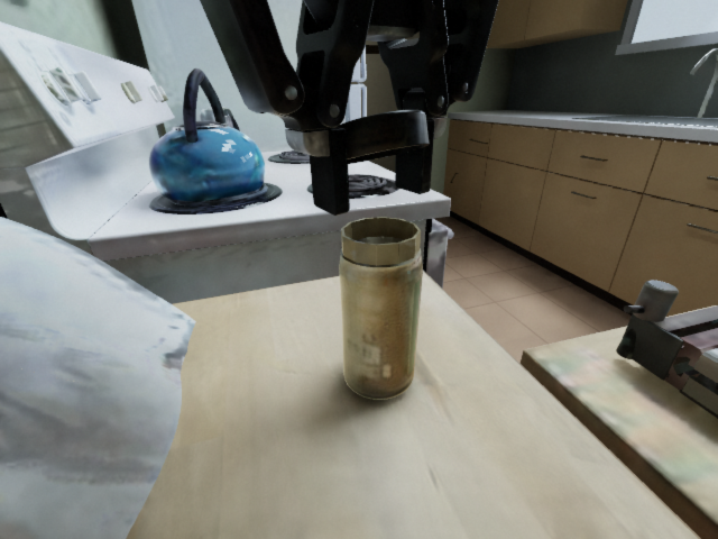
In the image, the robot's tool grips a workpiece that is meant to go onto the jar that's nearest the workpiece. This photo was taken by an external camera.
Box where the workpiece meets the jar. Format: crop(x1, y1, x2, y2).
crop(300, 100, 480, 280)
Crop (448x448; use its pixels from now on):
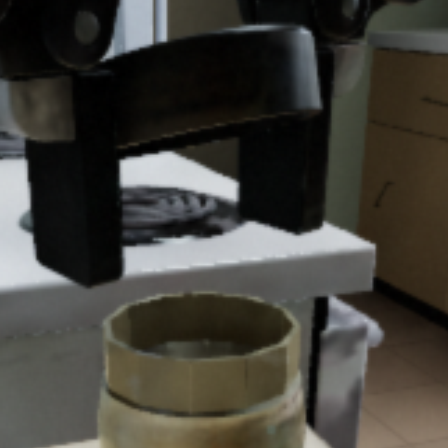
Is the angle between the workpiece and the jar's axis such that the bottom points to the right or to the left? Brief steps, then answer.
Bottom at (197, 141)
10 mm back along its center line: (189, 87)
If it were straight, that would be at (197, 86)
The difference has a component of 8.9 px to the left
At about 5.2 px/mm, that's 8.9 / 5.2 = 1.7 mm
Its top leans asin(1.7 / 10) = 10° that way, so its bottom points to the right
So: right
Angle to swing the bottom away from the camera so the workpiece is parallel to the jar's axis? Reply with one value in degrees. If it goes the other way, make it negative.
11
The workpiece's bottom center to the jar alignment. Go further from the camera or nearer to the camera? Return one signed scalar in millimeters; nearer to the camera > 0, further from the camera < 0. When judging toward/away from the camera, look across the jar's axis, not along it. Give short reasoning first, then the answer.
Bottom at (197, 141), jar at (200, 323)
Gap along the axis ≈ 38.0 mm
Pushed straight on, it lands at (197, 324)
Its miss has a component of 1.4 px nearer to the camera
Scale that way ≈ 1.62 px/mm
Offset = 1.4 / 1.62 = 0.9 mm
So: -0.9
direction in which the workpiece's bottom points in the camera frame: [0.18, 0.95, 0.26]
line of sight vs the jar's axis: 70°
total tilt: 15°
